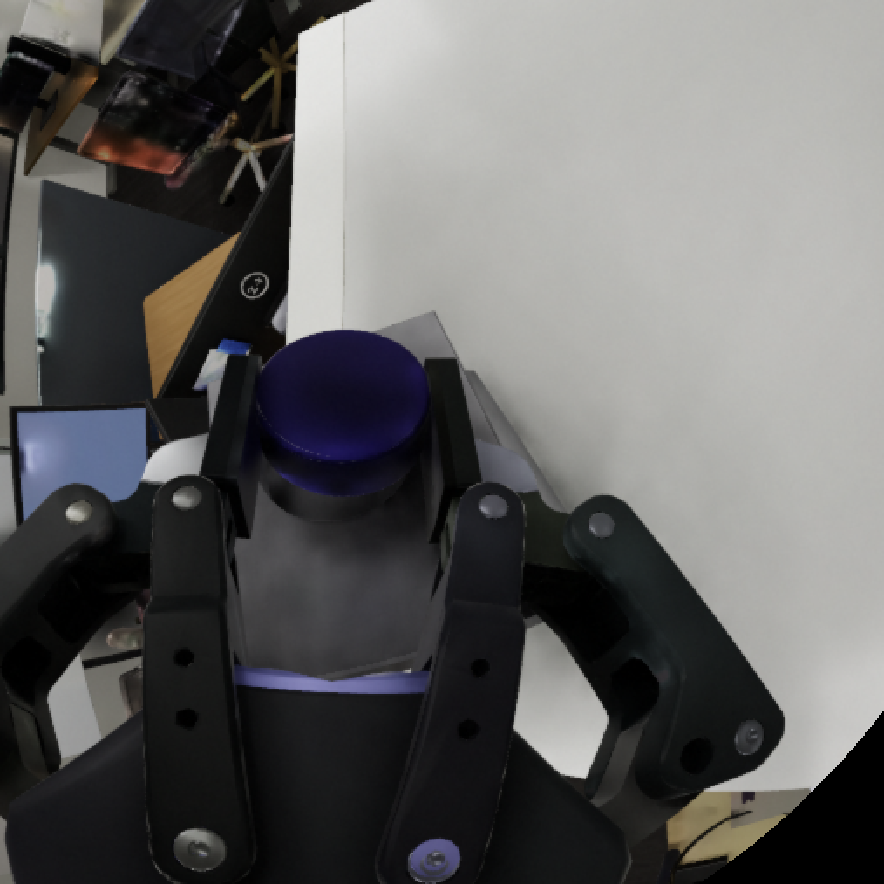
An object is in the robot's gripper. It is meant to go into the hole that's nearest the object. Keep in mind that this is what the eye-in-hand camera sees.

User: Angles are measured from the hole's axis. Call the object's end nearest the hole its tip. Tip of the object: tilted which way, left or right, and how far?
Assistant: 13° to the left

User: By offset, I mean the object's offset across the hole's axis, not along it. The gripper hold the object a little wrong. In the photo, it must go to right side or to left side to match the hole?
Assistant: Left side

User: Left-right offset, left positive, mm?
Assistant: -4.1 mm
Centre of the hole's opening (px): [333, 447]
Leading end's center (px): [342, 427]
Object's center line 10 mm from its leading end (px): [342, 402]
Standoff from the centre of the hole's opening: 0.89 cm
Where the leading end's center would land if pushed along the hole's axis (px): [348, 443]
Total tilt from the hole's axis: 13 degrees
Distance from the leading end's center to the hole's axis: 0.42 cm
